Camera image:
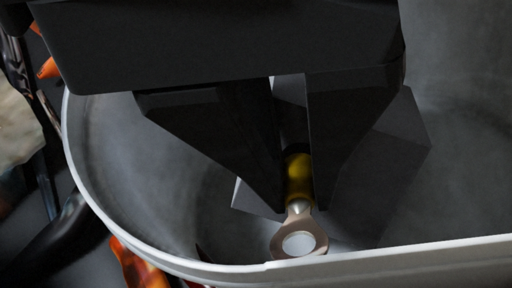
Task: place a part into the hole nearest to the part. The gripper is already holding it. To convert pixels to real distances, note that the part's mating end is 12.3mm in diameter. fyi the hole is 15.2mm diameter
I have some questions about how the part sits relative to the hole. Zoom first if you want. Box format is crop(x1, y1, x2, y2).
crop(230, 110, 400, 280)
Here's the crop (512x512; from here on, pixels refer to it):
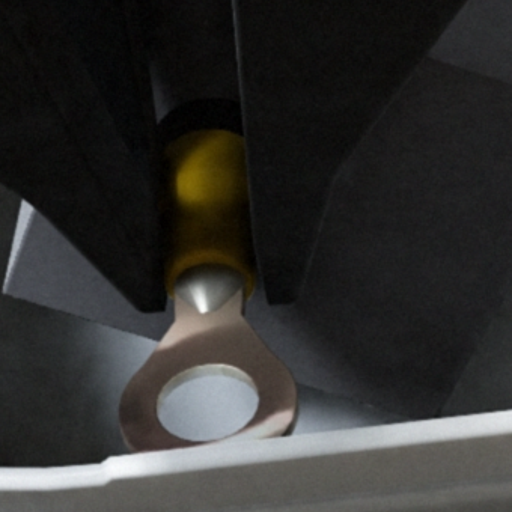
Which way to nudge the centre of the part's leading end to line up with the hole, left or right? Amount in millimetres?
Right, 0.2 mm
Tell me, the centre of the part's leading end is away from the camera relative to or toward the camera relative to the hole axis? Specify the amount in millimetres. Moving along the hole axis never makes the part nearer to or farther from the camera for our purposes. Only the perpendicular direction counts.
Toward, 2.6 mm
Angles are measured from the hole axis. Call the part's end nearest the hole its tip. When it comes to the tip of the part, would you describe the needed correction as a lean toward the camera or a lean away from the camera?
Away
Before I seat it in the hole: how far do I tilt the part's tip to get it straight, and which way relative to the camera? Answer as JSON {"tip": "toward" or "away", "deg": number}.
{"tip": "away", "deg": 6}
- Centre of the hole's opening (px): [213, 153]
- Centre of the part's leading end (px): [211, 170]
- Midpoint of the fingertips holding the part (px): [217, 263]
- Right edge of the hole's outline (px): [279, 156]
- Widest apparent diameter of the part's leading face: 110 px
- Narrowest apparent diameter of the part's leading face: 85 px
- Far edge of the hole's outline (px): [211, 208]
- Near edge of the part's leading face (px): [213, 126]
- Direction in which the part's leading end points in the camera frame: [0.07, -0.59, 0.81]
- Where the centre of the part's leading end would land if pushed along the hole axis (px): [212, 135]
